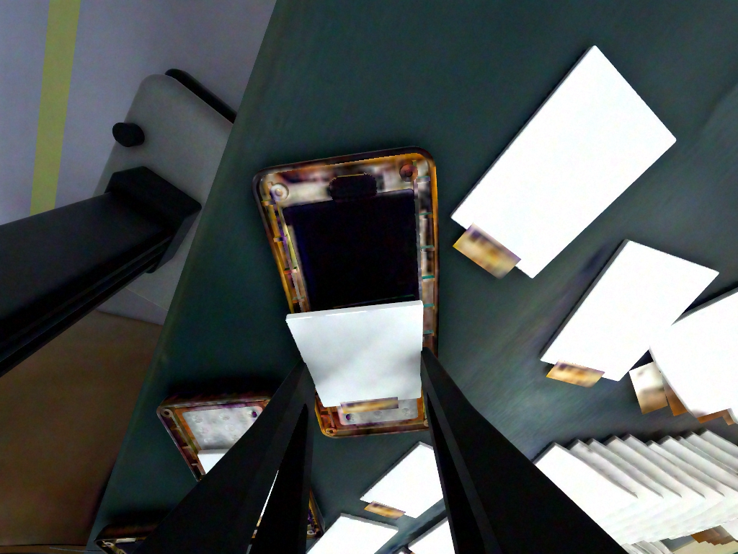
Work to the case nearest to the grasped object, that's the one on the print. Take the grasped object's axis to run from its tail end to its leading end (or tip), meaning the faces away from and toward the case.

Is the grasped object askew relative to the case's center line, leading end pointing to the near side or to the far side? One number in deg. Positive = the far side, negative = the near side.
-15

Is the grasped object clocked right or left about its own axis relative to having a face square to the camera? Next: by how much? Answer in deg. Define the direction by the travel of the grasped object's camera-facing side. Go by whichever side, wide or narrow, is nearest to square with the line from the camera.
5° left

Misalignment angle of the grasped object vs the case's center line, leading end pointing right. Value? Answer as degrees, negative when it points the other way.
-1

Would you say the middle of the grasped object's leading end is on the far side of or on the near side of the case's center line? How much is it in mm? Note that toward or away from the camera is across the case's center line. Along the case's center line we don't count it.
7 mm to the far side

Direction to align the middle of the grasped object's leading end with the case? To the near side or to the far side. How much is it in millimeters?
7 mm to the near side

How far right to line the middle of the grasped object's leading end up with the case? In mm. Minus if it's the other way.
1

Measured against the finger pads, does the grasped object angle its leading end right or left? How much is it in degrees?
Hard to tell from this view: somewhere between 13° left and 22° right. I'd look again from closer, or from another side.
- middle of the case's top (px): [366, 329]
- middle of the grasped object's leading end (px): [364, 359]
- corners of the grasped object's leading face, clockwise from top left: [286, 313], [422, 299], [420, 392], [323, 402]
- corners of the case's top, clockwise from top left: [243, 168], [437, 142], [442, 429], [323, 441]
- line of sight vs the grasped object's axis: 57°
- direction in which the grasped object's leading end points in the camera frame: [-0.05, -0.67, 0.74]
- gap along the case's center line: 9 mm
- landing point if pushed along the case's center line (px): [364, 344]
